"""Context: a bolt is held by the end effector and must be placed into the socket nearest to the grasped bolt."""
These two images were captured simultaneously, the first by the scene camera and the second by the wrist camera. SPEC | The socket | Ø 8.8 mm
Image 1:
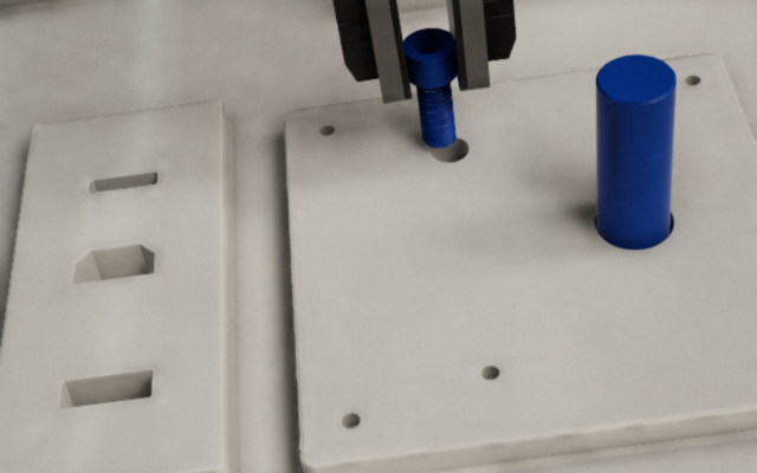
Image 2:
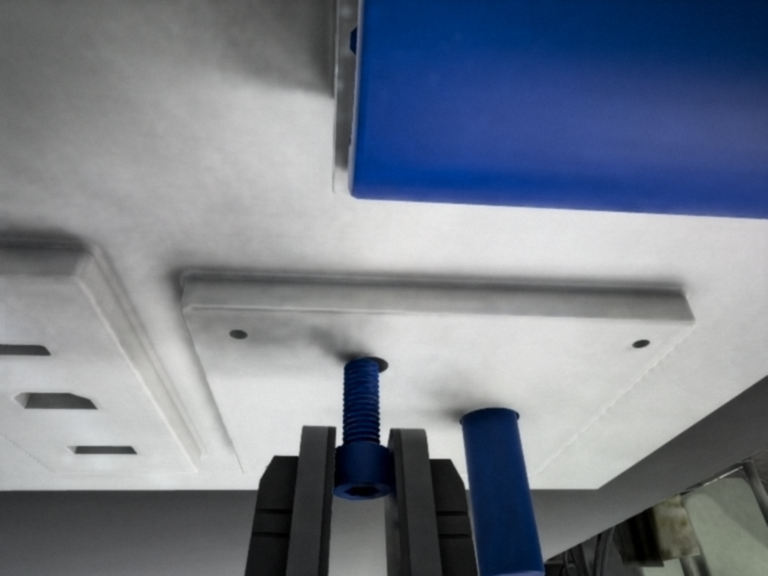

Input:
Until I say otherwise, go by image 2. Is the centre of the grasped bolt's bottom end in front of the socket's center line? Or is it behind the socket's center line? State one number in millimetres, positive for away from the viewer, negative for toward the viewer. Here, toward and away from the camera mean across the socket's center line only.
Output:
-3
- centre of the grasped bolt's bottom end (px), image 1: (439, 137)
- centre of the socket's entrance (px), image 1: (449, 149)
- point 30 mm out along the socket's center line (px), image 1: (439, 50)
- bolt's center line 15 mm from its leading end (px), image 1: (434, 89)
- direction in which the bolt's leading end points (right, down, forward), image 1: [0.11, 0.71, 0.70]
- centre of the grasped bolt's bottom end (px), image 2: (361, 366)
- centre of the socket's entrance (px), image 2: (369, 366)
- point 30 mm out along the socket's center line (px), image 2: (370, 497)
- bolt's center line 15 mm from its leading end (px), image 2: (361, 428)
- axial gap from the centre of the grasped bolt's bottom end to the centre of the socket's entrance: 2 mm
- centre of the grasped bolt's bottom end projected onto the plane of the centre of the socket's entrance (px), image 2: (361, 360)
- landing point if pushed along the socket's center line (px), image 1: (439, 142)
